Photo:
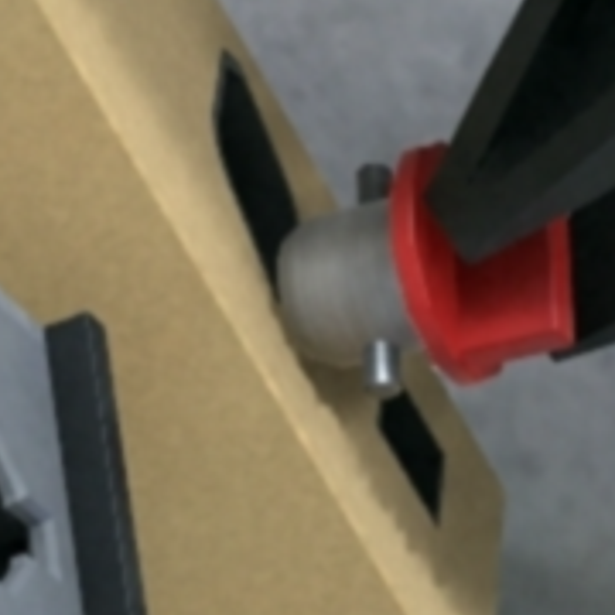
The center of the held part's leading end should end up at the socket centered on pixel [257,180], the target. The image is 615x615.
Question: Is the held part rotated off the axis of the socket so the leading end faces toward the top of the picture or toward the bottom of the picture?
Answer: Up
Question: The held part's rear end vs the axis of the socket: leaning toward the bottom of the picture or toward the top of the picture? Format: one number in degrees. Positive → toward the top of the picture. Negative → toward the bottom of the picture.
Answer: -8
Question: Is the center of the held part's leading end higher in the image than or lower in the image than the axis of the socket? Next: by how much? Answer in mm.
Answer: Lower, 13.7 mm
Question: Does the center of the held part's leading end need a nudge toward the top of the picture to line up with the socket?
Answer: Yes
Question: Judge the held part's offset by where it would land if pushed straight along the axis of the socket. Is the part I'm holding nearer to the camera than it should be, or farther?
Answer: It's nearer than it should be.
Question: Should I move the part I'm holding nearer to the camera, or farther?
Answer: I should move it farther.
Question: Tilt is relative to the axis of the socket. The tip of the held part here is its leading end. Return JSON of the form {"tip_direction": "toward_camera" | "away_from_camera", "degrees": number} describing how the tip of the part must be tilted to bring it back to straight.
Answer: {"tip_direction": "toward_camera", "degrees": 5}
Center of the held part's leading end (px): (303, 297)
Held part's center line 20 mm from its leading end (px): (471, 258)
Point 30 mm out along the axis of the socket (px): (502, 80)
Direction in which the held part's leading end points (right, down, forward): [-0.92, 0.22, 0.33]
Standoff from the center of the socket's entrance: 1.9 mm
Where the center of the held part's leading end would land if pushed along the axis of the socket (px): (288, 303)
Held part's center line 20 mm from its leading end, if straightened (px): (468, 230)
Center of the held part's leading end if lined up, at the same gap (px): (272, 174)
